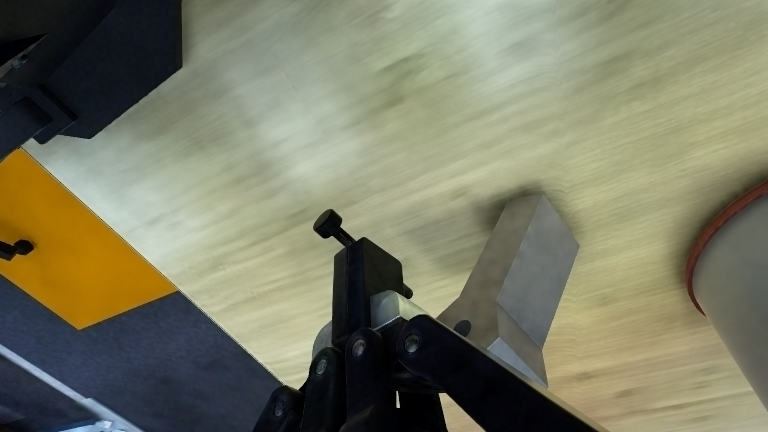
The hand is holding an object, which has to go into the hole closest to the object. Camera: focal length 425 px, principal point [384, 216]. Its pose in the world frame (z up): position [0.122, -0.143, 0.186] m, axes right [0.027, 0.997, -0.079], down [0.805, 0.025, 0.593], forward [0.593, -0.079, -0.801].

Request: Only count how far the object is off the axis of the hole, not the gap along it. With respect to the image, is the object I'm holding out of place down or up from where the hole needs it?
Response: down

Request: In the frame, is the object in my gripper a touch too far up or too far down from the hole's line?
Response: down

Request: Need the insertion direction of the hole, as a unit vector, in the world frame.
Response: [0.79, 0.61, 0.00]

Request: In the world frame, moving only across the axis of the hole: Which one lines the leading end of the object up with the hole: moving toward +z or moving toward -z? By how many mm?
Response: 3 mm -z

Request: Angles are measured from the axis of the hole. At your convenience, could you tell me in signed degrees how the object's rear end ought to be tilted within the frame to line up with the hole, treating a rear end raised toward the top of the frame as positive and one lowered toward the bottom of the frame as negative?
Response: +2°

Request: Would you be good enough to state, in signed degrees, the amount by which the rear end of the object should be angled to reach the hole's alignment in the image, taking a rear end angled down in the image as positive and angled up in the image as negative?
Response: -2°

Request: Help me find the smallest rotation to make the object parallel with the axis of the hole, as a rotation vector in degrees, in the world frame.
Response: [0, 0, -3]

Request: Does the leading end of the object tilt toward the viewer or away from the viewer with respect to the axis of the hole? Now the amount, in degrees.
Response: 2 degrees toward
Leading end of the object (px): [410, 295]
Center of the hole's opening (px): [461, 329]
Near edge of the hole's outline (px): [467, 335]
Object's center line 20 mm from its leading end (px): [375, 265]
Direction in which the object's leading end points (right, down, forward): [0.67, 0.63, 0.39]
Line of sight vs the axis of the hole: 47 degrees
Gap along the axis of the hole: 31 mm
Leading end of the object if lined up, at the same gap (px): [417, 286]
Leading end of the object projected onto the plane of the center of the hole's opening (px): [455, 338]
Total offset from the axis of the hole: 5 mm
